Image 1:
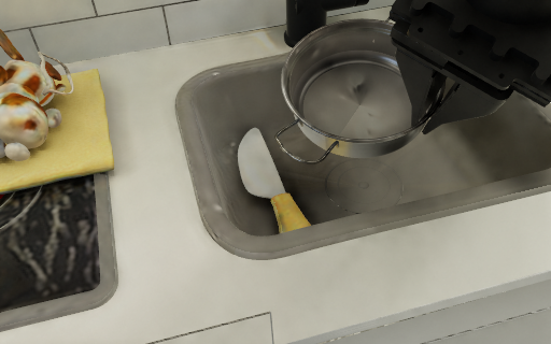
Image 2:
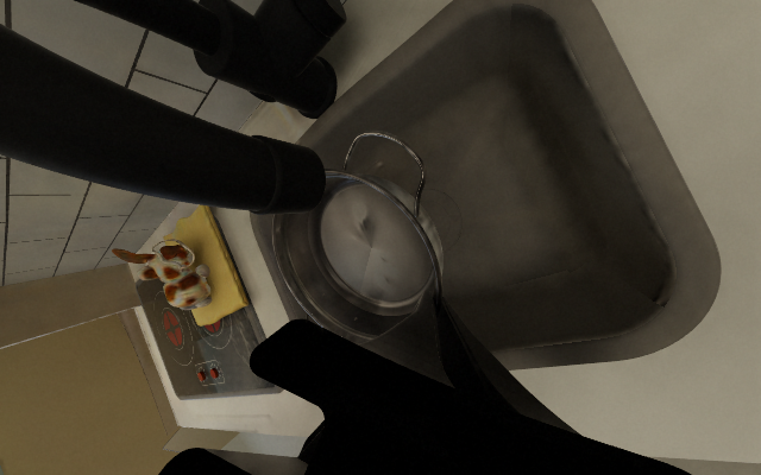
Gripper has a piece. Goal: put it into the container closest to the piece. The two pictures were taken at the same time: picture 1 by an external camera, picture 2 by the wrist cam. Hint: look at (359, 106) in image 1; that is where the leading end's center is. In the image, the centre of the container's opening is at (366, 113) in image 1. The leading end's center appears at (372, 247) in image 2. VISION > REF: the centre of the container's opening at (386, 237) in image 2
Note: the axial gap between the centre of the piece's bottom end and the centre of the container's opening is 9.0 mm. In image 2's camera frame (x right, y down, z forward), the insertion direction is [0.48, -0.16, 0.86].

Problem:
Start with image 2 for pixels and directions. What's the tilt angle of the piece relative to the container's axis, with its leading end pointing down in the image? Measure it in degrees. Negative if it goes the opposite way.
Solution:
-12

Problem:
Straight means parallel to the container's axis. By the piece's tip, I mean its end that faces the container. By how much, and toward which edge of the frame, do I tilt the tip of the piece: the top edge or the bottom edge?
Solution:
12° toward the bottom edge

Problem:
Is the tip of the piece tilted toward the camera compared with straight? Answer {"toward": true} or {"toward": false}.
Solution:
{"toward": true}

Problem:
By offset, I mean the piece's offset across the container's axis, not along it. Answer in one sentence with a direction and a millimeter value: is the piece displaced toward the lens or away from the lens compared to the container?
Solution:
It is displaced 6.3 mm away from the lens.

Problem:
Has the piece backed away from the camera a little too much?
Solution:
Yes
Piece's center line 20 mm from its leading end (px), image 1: (361, 86)
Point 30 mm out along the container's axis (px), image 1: (370, 76)
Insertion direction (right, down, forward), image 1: [0.04, 0.70, 0.71]
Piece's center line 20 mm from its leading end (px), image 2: (353, 262)
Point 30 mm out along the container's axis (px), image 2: (359, 247)
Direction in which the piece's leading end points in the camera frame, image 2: [0.46, -0.37, 0.80]
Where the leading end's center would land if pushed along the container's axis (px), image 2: (379, 244)
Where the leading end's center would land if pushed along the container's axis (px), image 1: (358, 117)
